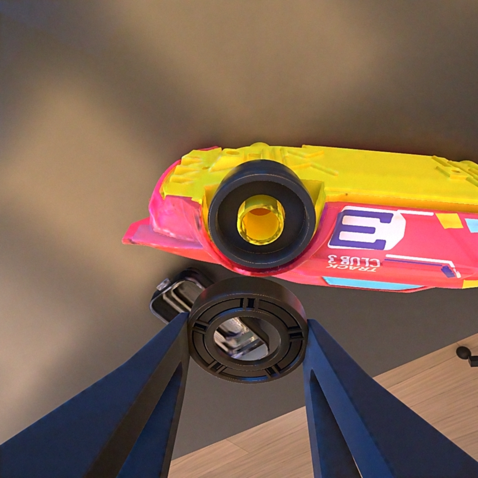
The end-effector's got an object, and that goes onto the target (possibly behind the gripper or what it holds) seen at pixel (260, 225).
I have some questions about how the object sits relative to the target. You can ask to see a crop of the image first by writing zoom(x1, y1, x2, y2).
zoom(130, 170, 380, 420)
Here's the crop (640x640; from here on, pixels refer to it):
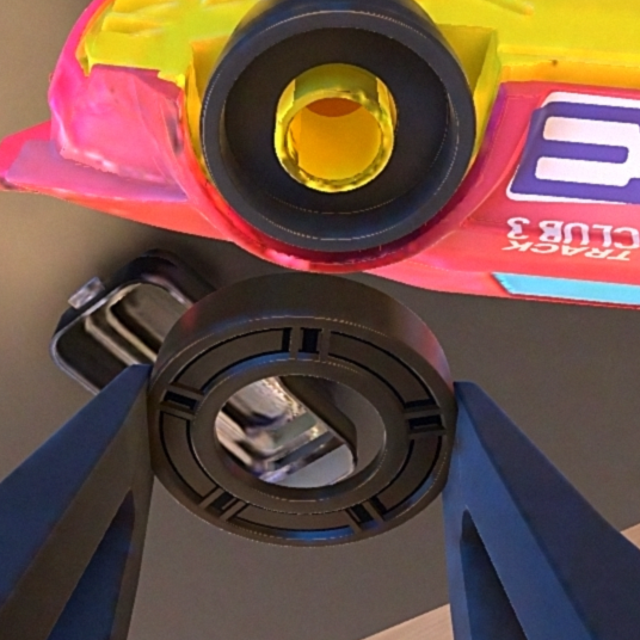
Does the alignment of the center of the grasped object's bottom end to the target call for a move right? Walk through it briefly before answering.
Leading end at [301, 392], target at [333, 142]
Gap along the axis ≈ 45.5 mm
Pushed straight on, it lands at [308, 205]
Its miss has a component of 24.2 px left
Scale that way ≈ 5.79 px/mm
Offset = 24.2 / 5.79 = 4.2 mm
So: Yes
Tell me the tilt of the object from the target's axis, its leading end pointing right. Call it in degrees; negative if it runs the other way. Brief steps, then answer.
Leading end at [301, 392]
10 mm back along its center line: [298, 451]
If it were straight, that would be at [299, 452]
The difference has a component of 0.2 px left
At about 8.38 px/mm, that's 0.2 / 8.38 = 0.0 mm
Its tail end leans asin(0.0 / 10) = 0° that way
So: 0
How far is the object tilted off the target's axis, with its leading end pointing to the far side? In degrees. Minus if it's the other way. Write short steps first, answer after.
If it were straight, the object would be seen about 45° from end-on
It's seen about 44° from end-on
Its tail end leans 45 - 44 = 1° to the near side, so its leading end points to the far side
So: 1
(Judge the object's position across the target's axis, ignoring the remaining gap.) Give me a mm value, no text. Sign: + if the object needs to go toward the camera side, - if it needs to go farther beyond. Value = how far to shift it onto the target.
12.7
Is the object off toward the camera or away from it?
away
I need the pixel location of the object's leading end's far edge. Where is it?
[301, 494]
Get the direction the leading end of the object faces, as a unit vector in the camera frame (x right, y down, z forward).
[0.05, -0.49, 0.87]
